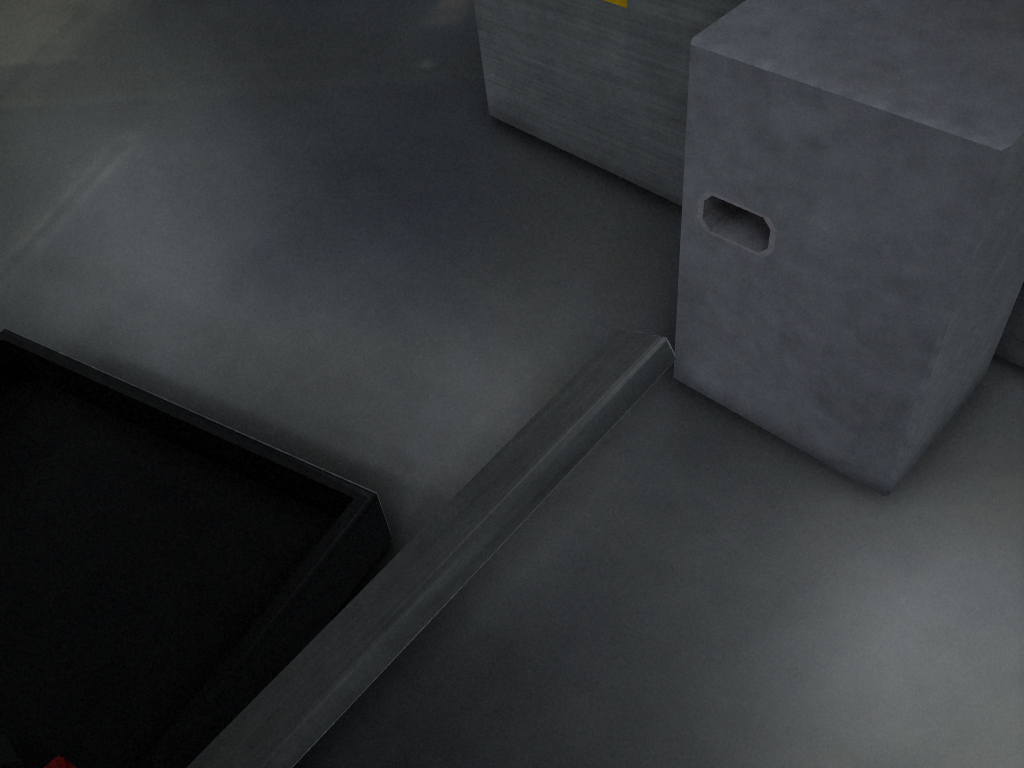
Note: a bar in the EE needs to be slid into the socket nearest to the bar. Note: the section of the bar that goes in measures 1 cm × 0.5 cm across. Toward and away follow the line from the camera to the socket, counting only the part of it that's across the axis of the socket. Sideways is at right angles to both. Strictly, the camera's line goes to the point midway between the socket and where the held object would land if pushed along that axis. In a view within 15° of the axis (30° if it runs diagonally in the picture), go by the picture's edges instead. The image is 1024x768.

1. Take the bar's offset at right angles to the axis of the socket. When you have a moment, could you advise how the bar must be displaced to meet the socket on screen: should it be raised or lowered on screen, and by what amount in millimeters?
Raised, 4 mm
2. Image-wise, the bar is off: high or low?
Low
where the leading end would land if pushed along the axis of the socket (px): (749, 250)
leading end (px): (650, 340)
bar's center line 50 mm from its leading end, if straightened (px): (384, 585)
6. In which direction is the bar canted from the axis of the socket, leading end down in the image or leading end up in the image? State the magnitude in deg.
up, 3.3°
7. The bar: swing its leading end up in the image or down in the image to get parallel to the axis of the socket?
down
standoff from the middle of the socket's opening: 24 mm
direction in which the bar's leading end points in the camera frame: [0.67, -0.66, 0.34]
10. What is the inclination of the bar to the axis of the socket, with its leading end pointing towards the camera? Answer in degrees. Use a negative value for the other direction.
6.4
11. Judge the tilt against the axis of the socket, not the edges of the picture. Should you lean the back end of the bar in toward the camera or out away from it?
toward
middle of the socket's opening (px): (735, 224)
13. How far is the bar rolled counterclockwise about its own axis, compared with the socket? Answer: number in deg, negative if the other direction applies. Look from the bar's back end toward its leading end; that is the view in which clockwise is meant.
25.0
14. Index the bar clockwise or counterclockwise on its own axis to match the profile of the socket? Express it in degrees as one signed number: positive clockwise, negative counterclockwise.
25.0
